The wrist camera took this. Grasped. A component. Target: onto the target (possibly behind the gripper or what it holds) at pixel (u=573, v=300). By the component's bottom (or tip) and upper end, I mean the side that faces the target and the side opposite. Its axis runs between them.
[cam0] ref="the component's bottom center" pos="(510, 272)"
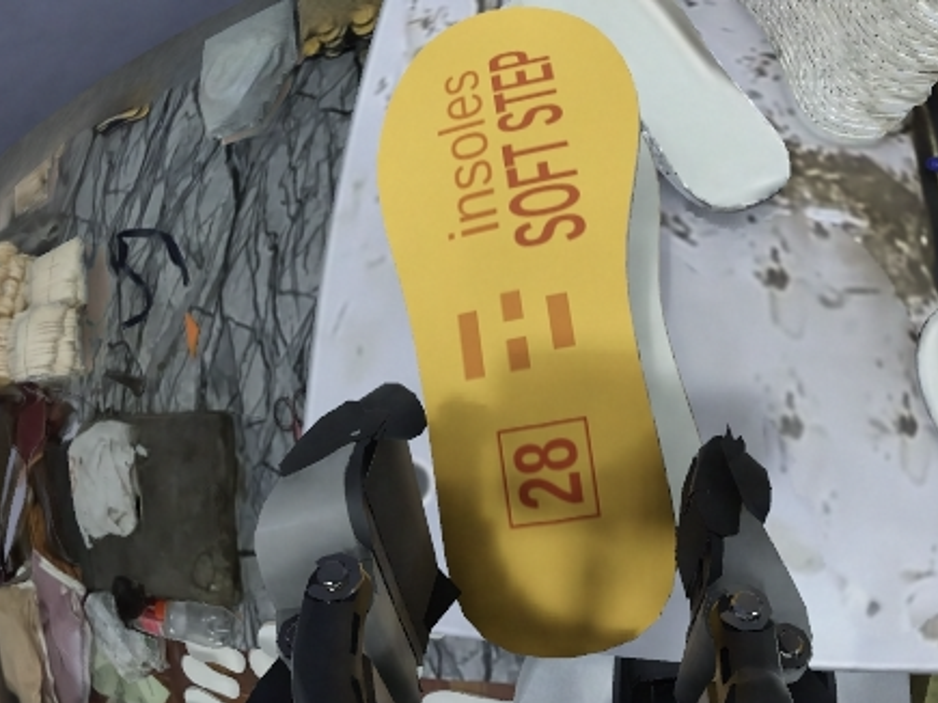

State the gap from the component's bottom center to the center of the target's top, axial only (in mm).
50 mm
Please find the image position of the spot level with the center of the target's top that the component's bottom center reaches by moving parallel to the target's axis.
(535, 321)
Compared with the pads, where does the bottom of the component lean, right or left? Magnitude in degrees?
Can't tell exactly from this view: somewhere between 12.0 degrees left and 17.0 degrees right. I'd look again from closer, or from another side.
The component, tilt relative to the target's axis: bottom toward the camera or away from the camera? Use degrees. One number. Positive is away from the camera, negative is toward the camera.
-2.8
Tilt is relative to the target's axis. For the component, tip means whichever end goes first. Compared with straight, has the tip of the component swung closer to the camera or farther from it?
closer
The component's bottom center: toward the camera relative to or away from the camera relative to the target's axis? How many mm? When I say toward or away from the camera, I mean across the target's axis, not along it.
Toward, 3 mm
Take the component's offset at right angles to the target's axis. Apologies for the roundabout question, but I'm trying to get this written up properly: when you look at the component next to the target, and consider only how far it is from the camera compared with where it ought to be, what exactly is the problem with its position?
It's too close to the camera
